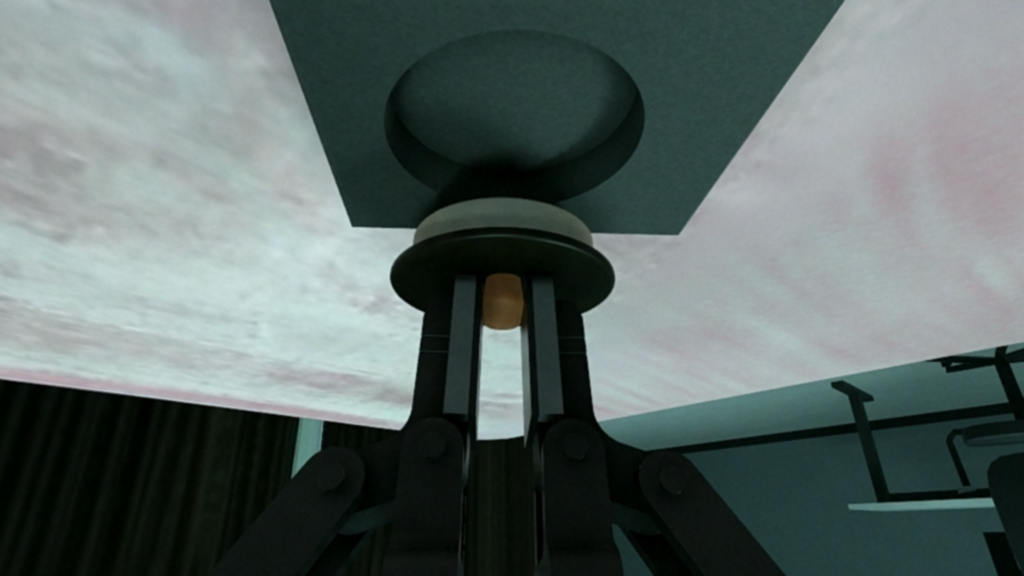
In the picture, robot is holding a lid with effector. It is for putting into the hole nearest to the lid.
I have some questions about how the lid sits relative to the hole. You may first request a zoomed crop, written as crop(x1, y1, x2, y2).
crop(310, 0, 830, 520)
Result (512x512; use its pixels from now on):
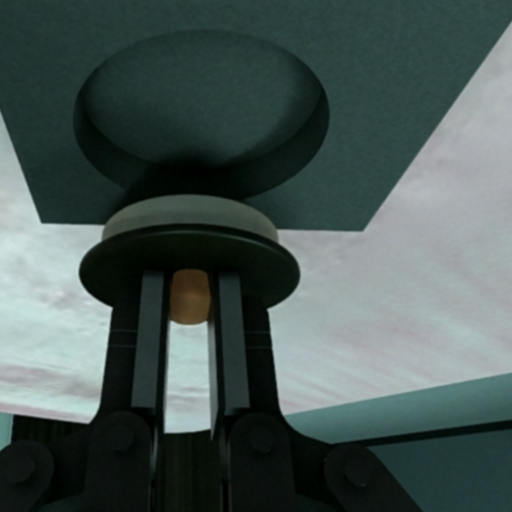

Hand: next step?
Shift the lid 3 mm right and 29 mm toward the camera. Then push it straight in.

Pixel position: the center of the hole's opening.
[201, 135]

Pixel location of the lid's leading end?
[190, 241]

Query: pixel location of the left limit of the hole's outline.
[75, 137]

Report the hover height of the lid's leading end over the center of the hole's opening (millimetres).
13 mm

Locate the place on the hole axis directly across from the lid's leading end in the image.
[202, 180]

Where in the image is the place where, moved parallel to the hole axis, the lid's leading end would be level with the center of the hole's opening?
[189, 201]

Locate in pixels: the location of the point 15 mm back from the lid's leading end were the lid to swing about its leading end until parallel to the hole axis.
[190, 290]

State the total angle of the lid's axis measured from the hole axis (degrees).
2°
